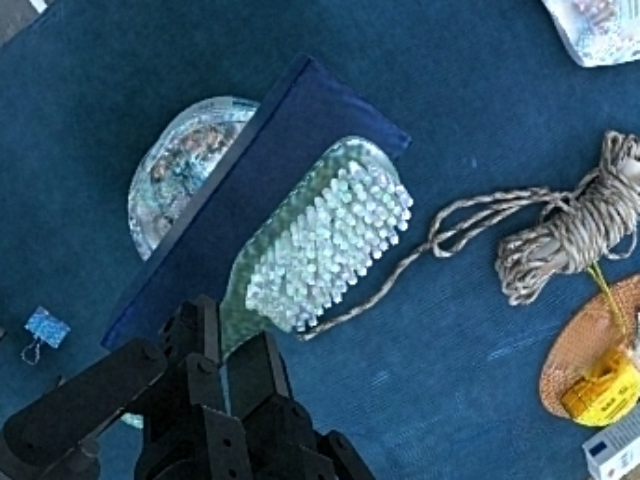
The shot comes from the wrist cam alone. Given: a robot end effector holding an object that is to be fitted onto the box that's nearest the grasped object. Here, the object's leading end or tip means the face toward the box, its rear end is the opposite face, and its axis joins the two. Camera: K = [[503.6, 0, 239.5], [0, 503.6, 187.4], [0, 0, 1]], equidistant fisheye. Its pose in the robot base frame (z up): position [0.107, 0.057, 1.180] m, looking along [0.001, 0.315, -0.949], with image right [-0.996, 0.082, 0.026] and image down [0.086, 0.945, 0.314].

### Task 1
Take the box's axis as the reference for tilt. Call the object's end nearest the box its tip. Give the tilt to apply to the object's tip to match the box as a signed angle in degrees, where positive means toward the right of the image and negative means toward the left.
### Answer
-4°
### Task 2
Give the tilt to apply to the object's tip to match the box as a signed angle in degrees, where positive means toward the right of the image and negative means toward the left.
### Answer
-4°
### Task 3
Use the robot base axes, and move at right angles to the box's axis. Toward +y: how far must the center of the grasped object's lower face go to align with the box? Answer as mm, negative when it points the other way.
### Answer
-13
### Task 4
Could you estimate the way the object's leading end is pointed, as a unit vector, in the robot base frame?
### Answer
[-0.07, -0.10, -0.99]
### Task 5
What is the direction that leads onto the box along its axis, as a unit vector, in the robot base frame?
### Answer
[0.00, 0.00, -1.00]
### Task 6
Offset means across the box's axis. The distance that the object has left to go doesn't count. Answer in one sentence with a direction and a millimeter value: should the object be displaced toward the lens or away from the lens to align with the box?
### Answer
It should be displaced 13 mm toward the lens.
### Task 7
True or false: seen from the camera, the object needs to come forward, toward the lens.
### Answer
True
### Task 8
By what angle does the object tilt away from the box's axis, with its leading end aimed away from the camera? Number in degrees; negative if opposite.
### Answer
-6
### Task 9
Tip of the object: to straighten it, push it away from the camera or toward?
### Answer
Away
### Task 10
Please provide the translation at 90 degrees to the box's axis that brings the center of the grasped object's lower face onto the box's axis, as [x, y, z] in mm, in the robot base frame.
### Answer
[-5.0, -13.1, 0.0]
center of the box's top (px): (245, 254)
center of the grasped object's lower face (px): (236, 316)
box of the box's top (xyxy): [97, 57, 415, 400]
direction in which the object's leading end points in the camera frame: [0.03, -0.42, 0.91]
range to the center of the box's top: 20.4 cm
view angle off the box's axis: 26°
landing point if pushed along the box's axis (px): (235, 283)
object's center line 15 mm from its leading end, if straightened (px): (237, 340)
